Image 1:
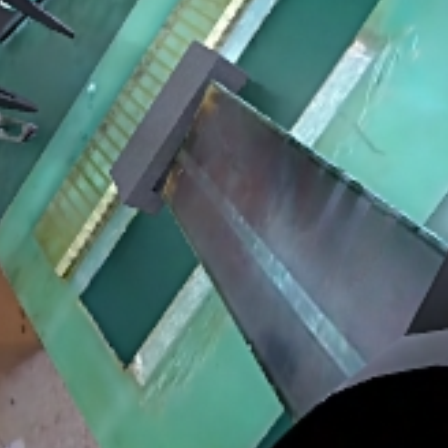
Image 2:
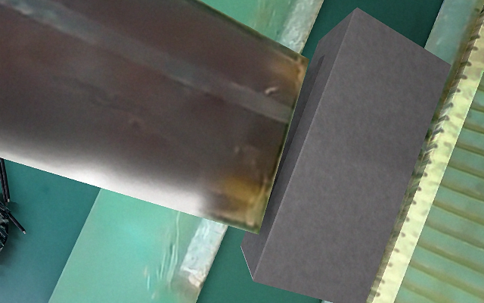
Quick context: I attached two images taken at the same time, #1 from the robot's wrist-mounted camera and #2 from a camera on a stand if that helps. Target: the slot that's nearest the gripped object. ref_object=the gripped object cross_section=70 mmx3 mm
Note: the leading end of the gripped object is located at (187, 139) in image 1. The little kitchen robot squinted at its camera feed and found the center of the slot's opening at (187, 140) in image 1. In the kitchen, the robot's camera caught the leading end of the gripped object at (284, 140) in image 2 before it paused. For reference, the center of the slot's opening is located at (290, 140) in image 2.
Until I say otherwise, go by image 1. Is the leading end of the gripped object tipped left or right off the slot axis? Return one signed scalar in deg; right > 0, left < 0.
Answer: 1.2

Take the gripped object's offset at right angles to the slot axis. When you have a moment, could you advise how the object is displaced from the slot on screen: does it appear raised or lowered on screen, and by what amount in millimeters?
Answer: Raised, 2 mm

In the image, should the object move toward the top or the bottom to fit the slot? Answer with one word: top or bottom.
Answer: bottom

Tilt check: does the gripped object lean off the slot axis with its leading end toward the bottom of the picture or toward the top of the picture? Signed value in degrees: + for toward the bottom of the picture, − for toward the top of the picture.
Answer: 1.3
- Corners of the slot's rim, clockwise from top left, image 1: (219, 84), (225, 88), (156, 194), (150, 191)

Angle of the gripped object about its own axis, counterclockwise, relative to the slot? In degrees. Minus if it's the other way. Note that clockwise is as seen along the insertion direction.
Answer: 9.9

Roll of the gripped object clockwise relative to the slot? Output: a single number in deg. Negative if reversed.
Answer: -9.9
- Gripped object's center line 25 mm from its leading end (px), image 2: (223, 114)
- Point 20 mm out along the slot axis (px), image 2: (243, 120)
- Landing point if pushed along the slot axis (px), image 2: (291, 142)
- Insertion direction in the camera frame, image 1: [-0.42, -0.37, 0.83]
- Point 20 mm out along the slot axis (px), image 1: (199, 153)
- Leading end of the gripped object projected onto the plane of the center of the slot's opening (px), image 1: (186, 137)
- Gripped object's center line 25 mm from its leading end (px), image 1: (201, 155)
